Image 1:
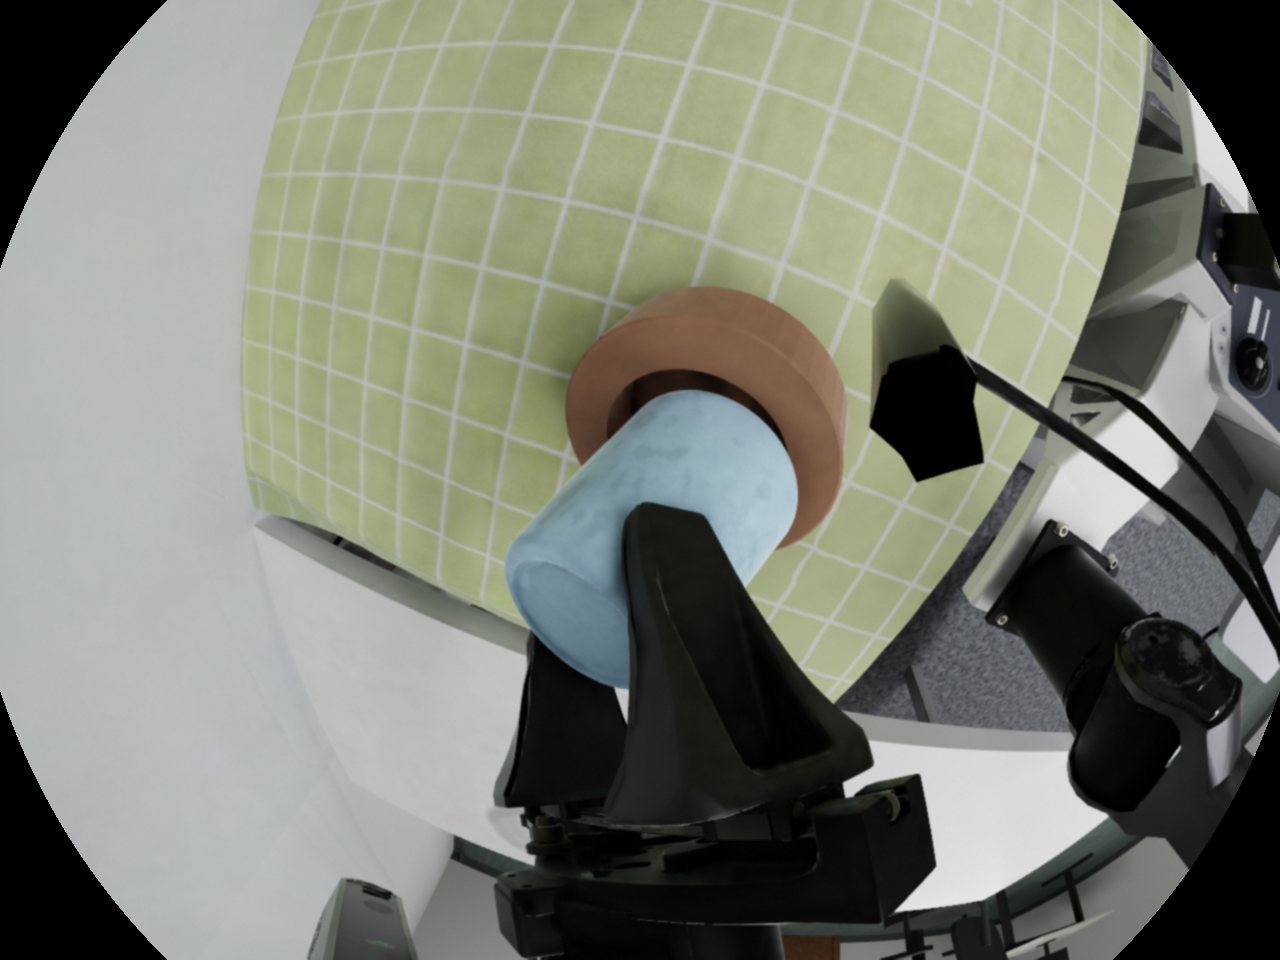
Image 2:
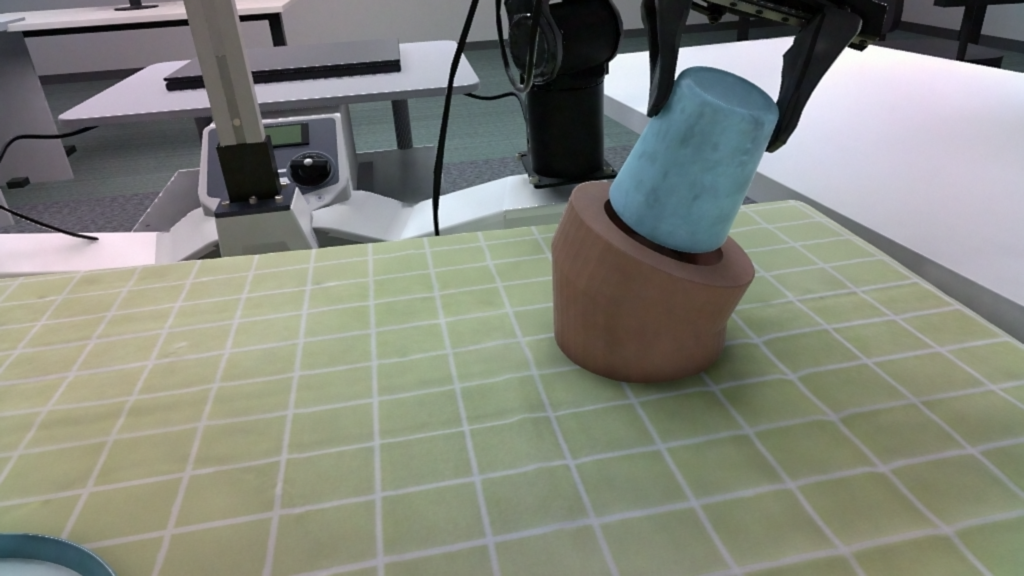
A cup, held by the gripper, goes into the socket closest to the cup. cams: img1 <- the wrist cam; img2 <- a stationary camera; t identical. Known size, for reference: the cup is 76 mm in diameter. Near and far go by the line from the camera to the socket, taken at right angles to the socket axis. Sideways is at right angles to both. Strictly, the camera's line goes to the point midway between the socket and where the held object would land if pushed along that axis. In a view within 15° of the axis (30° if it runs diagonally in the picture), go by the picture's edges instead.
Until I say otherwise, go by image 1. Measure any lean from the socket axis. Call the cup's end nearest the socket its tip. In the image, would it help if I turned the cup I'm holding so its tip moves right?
No

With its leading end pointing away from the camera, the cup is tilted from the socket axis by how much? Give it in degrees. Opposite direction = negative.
5

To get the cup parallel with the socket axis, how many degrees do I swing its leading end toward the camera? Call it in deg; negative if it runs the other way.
5

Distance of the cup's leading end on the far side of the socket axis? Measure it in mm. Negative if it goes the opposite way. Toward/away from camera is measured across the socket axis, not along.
2

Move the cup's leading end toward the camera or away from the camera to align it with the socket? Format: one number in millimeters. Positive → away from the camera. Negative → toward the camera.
-2
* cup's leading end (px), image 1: [704, 481]
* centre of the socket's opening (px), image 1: [693, 456]
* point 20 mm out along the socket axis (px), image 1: [676, 488]
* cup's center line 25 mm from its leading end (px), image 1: [674, 515]
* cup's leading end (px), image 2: [668, 211]
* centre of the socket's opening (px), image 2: [663, 229]
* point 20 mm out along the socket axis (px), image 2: [678, 200]
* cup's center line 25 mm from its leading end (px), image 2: [685, 178]
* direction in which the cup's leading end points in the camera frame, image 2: [-0.26, 0.71, 0.65]
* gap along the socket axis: 8 mm
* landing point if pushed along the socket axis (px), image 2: [662, 223]
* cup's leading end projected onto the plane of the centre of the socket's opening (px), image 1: [710, 468]

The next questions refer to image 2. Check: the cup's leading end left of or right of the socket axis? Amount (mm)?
2 mm left

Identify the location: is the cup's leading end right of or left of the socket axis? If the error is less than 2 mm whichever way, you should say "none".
left

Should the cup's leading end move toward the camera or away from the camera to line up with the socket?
toward

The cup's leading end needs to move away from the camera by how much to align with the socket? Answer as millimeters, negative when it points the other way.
-8

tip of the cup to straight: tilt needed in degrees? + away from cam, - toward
-12°

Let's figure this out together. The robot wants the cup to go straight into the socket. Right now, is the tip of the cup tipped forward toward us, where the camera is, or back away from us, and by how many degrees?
Back away from us, 12 degrees.
